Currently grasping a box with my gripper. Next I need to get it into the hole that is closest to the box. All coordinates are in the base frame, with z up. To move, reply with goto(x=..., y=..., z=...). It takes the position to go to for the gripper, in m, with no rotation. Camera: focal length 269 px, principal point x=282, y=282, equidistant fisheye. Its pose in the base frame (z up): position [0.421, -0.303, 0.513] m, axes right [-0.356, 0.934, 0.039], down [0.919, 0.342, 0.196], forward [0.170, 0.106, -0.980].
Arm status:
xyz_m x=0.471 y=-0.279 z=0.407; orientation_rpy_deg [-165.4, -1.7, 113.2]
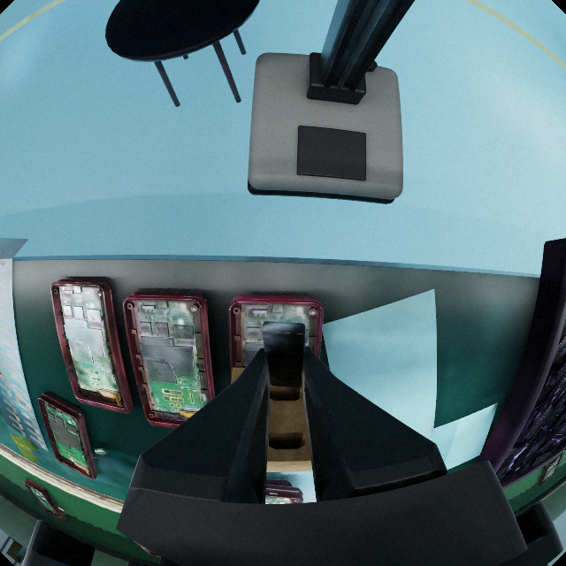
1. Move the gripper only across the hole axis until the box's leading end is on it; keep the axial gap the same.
goto(x=0.471, y=-0.279, z=0.407)
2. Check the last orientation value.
[-165.4, -1.7, 113.2]
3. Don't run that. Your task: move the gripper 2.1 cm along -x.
goto(x=0.450, y=-0.279, z=0.407)
